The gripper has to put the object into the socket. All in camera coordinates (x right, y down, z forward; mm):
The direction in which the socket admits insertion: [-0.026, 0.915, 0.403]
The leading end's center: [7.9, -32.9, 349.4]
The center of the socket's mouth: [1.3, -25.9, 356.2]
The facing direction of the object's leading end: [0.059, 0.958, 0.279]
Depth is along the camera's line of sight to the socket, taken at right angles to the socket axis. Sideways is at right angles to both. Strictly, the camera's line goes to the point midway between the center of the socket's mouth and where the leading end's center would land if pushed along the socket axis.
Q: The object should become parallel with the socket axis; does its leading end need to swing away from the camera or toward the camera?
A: Away
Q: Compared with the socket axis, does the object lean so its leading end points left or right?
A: Right
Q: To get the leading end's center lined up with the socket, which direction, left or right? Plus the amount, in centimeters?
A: Left, 0.64 cm
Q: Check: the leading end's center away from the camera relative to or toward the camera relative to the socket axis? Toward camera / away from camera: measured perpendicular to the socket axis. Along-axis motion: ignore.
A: Toward
